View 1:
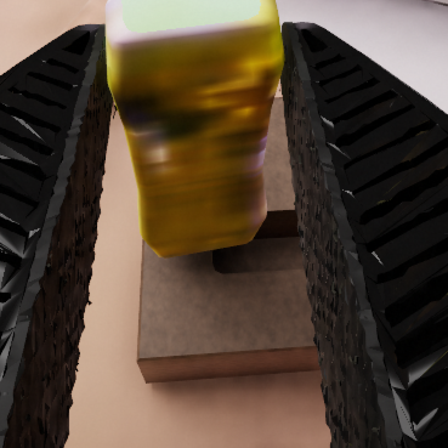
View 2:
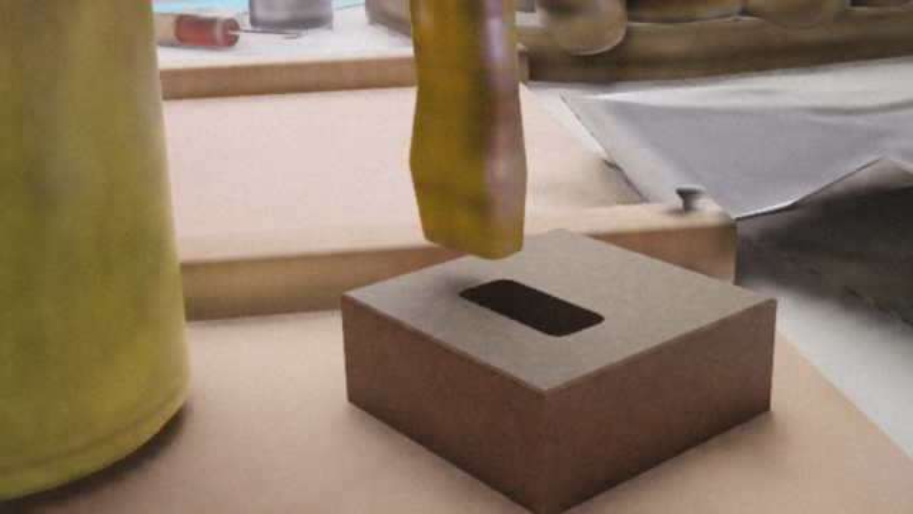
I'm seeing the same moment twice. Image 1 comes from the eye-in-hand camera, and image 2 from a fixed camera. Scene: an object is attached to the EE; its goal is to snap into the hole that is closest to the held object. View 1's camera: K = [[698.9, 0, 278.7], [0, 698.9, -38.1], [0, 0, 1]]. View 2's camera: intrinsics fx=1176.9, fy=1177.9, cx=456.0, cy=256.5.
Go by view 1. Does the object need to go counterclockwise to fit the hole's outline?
No

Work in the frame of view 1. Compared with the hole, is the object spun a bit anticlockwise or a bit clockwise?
anticlockwise

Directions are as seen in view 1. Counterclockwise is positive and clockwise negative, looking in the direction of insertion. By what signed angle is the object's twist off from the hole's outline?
+7°

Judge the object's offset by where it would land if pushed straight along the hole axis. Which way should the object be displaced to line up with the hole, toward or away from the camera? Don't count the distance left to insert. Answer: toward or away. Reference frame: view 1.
away

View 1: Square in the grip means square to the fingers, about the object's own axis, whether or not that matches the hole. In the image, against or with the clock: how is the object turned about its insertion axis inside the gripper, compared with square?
against the clock

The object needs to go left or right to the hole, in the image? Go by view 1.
Right

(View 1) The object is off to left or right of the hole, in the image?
Left

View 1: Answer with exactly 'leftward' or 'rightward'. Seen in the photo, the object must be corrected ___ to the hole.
rightward

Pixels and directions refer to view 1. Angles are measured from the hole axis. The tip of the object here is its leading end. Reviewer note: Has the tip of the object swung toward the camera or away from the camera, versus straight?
The tip has swung 4° away from the camera.

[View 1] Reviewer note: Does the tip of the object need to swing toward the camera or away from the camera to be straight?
The tip needs to swing 4° toward the camera.

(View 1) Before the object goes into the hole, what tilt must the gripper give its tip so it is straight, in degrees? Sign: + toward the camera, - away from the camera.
+4°
